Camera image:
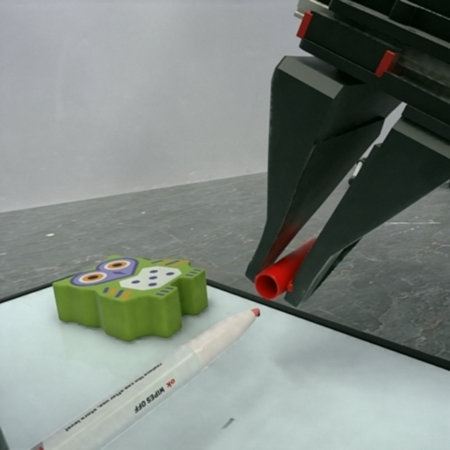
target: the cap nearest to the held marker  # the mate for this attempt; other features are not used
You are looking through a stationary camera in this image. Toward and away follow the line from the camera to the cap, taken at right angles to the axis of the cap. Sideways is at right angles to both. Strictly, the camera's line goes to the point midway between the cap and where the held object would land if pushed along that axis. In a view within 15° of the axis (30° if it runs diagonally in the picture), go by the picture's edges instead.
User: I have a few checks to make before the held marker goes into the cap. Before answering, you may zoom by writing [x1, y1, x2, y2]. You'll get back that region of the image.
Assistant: [210, 260, 340, 390]
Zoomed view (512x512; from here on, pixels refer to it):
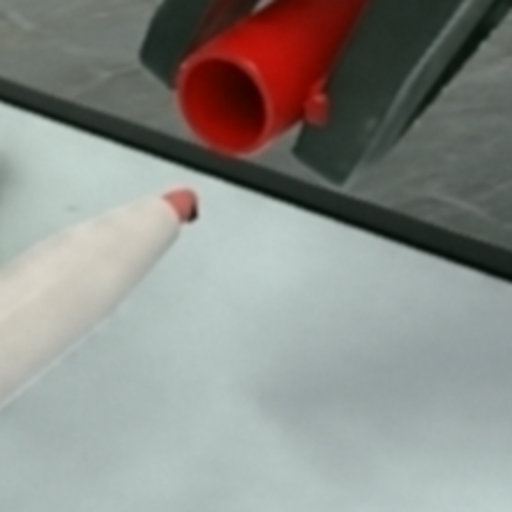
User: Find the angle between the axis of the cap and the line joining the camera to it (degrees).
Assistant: 40°
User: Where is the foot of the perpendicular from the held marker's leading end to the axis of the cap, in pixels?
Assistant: (161, 147)
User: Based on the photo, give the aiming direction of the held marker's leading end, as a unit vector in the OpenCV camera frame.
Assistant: [0.67, -0.33, 0.67]
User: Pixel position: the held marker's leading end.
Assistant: (194, 196)
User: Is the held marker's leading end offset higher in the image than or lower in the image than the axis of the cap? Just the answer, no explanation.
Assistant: Lower
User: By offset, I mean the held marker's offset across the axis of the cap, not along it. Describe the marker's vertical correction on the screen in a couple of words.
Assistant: Move it up
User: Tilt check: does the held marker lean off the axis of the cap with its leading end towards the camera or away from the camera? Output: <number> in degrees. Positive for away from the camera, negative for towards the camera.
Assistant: -7
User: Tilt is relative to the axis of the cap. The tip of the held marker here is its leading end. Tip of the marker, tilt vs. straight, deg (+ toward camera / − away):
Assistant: 7°
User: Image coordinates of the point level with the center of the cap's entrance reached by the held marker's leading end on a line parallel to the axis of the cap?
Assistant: (255, 149)
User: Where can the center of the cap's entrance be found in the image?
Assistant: (224, 103)
